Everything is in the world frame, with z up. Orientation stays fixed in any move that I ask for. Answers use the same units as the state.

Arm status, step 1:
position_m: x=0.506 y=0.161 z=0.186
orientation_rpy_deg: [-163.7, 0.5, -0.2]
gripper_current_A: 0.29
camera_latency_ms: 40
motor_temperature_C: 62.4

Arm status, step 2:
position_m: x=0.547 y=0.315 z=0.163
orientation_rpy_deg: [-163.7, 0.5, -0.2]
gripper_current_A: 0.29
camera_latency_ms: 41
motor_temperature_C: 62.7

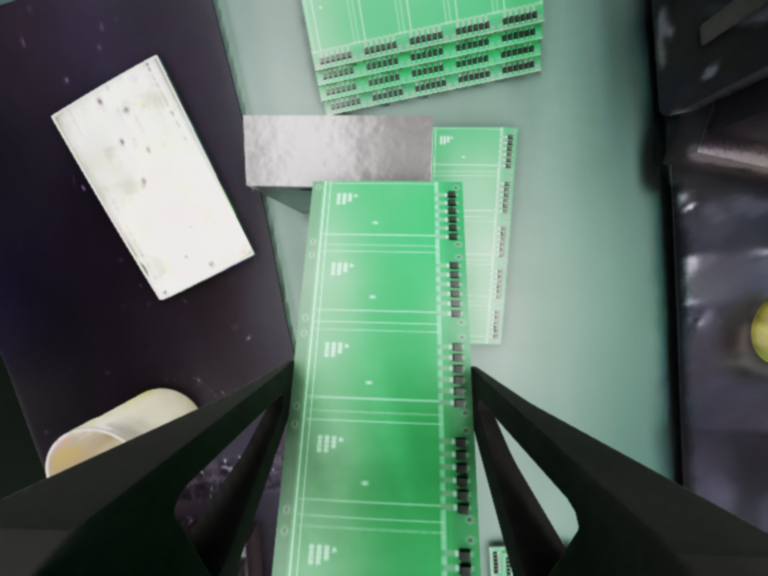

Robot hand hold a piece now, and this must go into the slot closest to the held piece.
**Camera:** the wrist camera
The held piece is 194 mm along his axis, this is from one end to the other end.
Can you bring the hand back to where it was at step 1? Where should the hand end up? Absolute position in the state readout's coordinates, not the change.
x=0.506 y=0.161 z=0.186
